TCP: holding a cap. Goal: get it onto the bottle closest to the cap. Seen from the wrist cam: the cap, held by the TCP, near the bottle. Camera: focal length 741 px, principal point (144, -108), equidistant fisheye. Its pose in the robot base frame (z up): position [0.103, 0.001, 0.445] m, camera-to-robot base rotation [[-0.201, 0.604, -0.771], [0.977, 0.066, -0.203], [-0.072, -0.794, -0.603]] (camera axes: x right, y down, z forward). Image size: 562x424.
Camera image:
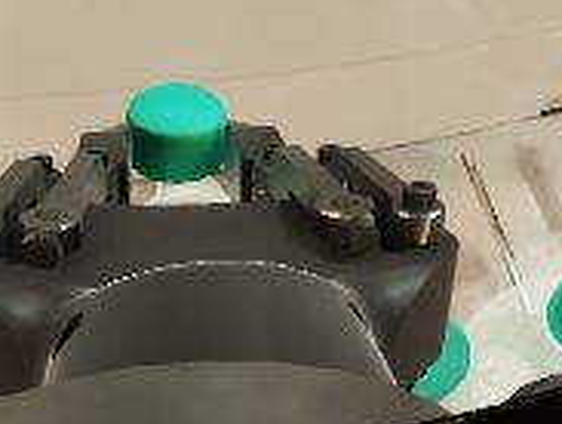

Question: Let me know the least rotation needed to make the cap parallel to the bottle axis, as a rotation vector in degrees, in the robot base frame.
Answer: [0, 19, 0]
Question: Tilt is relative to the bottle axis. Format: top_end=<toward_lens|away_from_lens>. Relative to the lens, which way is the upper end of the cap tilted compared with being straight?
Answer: top_end=away_from_lens
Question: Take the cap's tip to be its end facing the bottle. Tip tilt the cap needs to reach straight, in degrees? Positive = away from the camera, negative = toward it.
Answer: +19°
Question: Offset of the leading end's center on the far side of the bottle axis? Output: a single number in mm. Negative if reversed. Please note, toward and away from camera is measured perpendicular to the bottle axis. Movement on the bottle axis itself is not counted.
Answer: -4.1
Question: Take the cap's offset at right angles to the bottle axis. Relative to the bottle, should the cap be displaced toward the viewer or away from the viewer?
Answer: Away from the viewer
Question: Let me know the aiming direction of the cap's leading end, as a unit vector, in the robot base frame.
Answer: [0.33, 0.01, -0.94]
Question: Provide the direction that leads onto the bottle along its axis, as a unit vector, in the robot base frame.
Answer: [0.00, 0.00, -1.00]
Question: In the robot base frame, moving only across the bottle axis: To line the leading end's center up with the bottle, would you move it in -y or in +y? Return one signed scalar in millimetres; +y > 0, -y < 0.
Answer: 2.2
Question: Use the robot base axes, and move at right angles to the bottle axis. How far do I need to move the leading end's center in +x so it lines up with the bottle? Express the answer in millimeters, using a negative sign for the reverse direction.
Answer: -4.7
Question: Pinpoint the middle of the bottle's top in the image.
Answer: (188, 198)
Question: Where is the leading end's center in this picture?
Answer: (175, 153)
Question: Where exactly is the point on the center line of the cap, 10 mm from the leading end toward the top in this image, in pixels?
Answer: (176, 127)
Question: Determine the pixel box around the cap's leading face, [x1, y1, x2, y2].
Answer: [126, 124, 225, 185]
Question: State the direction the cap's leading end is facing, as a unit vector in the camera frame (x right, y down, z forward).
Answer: [0.01, 0.95, 0.31]
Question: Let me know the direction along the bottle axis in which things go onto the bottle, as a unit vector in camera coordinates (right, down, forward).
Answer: [0.07, 0.79, 0.60]
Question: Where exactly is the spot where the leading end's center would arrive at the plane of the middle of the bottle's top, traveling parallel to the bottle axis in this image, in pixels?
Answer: (180, 208)
